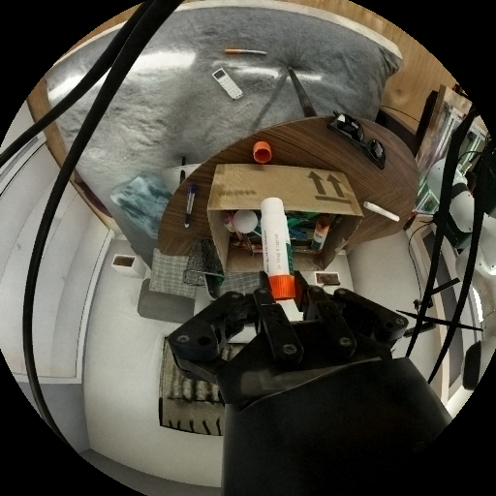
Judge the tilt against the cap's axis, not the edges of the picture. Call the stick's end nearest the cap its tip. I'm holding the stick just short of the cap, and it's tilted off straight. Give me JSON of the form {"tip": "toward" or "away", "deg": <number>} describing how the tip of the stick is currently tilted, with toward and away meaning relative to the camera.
{"tip": "toward", "deg": 9}
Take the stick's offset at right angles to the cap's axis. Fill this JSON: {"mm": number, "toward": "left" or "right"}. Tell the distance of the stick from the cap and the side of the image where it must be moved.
{"mm": 3.6, "toward": "left"}
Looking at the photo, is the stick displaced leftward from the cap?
No
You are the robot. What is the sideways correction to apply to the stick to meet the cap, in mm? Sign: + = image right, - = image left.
-3.6 mm
